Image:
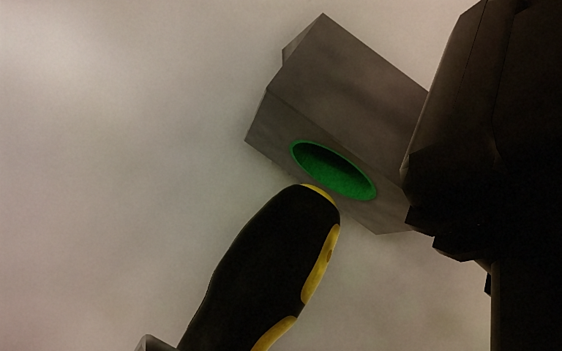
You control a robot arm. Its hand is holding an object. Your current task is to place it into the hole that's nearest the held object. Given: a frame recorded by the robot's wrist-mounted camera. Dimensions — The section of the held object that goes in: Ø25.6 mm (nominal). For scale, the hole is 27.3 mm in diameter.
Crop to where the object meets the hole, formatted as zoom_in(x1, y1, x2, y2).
zoom_in(160, 41, 470, 351)
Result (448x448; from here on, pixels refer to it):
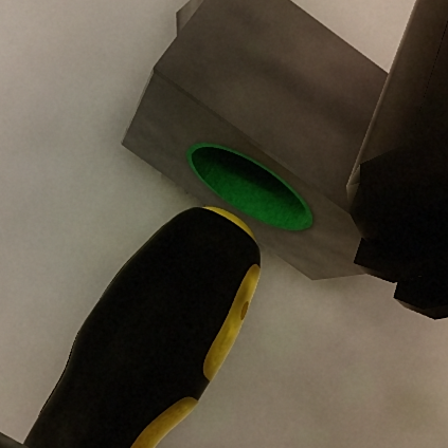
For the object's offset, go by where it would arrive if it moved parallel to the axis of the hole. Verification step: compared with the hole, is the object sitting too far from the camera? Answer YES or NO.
NO
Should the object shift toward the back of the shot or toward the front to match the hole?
Toward the back
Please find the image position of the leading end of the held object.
x=233, y=218
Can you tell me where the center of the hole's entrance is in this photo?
x=247, y=188
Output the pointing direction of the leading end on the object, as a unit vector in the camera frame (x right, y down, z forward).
[0.55, -0.79, 0.27]
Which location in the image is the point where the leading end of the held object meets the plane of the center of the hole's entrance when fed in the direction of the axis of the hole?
x=253, y=187
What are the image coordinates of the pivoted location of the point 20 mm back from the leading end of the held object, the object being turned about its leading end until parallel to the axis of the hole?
x=179, y=301
